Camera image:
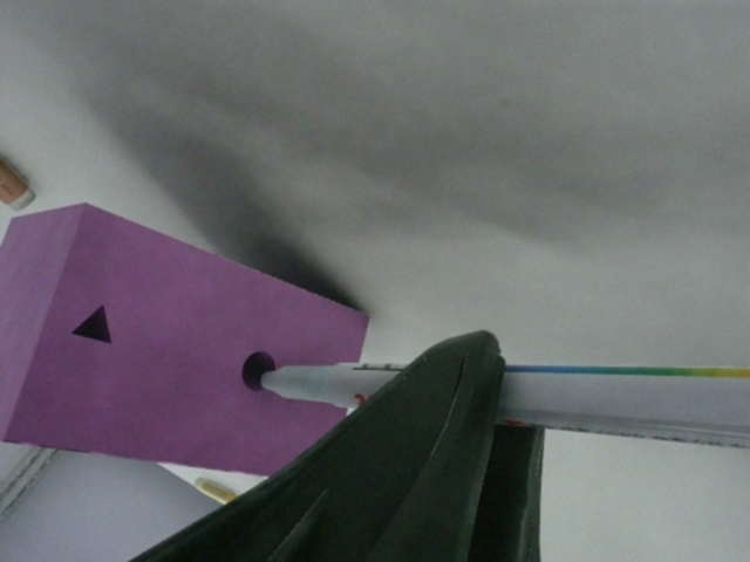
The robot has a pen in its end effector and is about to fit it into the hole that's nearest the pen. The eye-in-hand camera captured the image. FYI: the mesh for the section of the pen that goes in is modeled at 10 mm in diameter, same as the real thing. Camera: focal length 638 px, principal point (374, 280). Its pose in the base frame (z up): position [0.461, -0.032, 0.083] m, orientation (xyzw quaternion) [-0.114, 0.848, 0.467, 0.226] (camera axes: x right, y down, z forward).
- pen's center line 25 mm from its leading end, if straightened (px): (318, 393)
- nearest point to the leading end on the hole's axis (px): (259, 371)
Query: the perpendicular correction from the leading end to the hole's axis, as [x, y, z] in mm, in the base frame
[0.8, -1.1, -1.8]
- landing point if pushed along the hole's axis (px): (258, 379)
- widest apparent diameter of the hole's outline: 41 px
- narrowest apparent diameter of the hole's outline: 33 px
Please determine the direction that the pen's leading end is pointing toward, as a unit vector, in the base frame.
[0.77, 0.63, 0.07]
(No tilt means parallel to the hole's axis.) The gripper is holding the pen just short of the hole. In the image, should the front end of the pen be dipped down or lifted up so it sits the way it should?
up
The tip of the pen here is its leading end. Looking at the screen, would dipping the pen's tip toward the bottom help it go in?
No
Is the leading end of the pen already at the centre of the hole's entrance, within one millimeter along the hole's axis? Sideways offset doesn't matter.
yes
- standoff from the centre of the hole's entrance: 0.4 mm
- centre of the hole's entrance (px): (259, 371)
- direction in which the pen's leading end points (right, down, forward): [-0.70, 0.08, 0.71]
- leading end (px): (259, 380)
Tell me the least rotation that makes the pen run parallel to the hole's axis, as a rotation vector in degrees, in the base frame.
[-2, 3, -3]
